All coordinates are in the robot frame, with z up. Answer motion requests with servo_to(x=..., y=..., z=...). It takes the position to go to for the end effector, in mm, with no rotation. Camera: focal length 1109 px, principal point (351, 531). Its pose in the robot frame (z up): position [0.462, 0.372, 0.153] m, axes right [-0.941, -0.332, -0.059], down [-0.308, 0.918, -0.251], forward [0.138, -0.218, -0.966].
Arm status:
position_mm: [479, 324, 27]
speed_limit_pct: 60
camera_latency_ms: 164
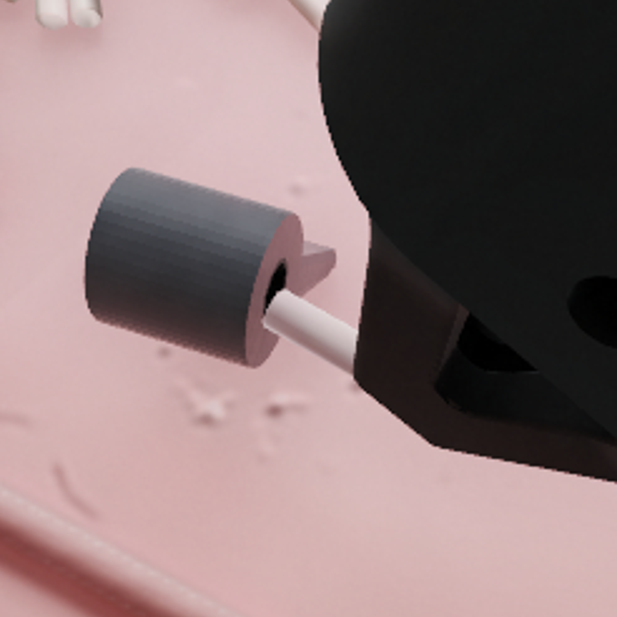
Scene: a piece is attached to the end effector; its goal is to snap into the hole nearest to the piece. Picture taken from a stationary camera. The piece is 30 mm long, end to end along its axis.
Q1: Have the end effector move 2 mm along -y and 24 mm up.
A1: servo_to(x=479, y=322, z=51)
